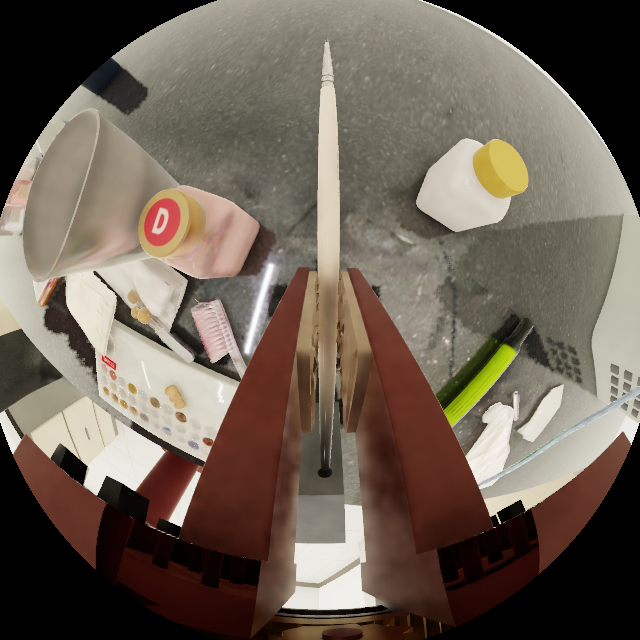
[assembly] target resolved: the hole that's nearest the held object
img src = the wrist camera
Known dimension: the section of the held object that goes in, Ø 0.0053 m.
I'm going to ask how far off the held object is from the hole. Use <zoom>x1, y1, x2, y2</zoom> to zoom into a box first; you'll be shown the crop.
<zoom>280, 410, 380, 510</zoom>
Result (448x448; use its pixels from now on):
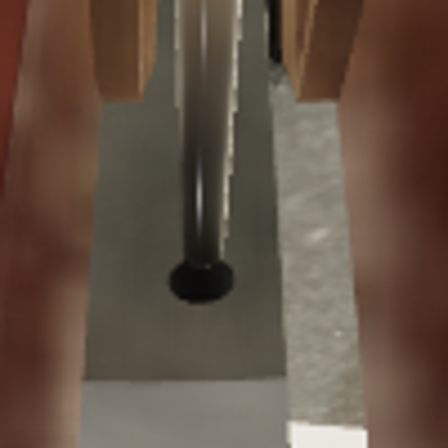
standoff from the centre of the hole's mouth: 4.7 mm
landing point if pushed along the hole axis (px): (205, 289)
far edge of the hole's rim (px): (198, 256)
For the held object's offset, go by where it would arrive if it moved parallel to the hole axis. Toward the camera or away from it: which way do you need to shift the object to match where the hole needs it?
Away
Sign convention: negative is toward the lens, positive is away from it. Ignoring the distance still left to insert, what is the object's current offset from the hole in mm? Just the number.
-1.4
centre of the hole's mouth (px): (201, 279)
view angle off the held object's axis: 39°
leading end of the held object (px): (202, 260)
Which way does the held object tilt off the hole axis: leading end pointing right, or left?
left
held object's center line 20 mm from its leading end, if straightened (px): (186, 117)
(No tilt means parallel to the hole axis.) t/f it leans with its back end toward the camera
true
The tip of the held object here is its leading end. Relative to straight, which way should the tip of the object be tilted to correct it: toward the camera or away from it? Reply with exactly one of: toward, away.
toward
